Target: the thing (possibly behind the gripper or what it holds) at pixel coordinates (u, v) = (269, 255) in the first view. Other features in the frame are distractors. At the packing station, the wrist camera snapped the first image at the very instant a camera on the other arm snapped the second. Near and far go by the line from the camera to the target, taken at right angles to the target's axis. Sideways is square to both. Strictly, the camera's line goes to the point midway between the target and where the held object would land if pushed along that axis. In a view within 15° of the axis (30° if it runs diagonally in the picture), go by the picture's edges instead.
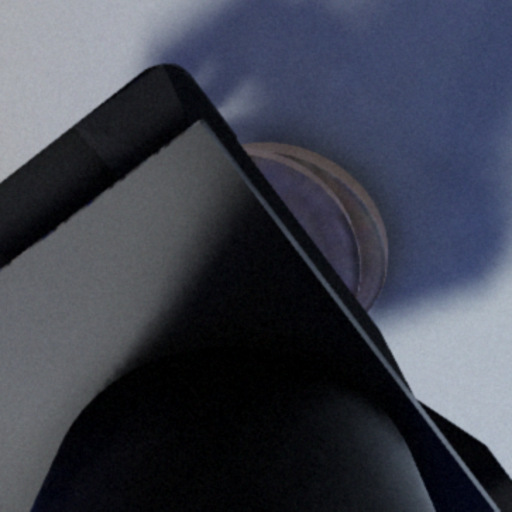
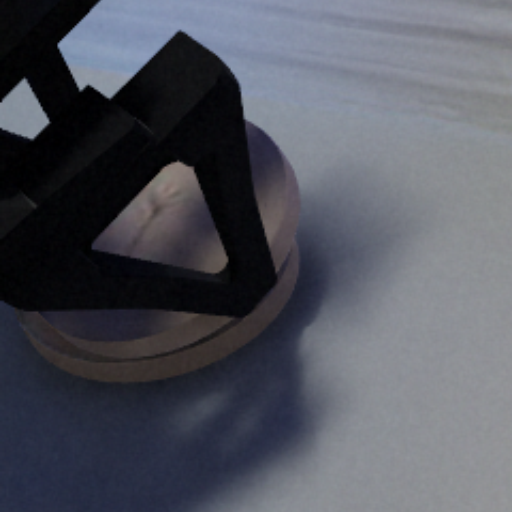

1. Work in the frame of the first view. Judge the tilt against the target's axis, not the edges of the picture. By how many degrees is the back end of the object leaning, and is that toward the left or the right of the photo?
7.6°, toward the right.
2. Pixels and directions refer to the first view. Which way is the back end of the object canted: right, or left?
It's canted right.
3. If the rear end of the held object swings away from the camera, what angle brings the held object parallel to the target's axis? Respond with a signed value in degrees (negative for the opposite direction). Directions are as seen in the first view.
12.7
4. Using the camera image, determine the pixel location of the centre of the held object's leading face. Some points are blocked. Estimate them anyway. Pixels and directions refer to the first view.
(238, 260)
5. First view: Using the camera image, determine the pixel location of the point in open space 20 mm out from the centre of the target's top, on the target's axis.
(255, 289)
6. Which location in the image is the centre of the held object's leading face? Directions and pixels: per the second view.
(171, 238)
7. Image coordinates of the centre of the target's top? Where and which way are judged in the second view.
(154, 261)
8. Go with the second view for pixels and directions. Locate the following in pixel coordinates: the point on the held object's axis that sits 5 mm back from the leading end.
(161, 228)
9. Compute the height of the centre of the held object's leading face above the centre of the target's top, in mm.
9.9 mm
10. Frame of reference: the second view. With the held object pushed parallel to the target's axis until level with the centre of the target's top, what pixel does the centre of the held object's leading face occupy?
(183, 264)
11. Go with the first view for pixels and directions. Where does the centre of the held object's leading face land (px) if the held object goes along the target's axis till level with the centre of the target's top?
(246, 245)
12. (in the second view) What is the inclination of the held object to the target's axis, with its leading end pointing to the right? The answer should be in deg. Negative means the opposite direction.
14.2
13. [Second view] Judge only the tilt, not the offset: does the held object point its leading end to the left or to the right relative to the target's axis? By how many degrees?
right, 14.2°
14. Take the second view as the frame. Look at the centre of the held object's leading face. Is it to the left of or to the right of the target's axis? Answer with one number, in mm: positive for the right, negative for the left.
6.8
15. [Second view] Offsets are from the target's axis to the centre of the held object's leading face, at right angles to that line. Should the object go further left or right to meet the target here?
left
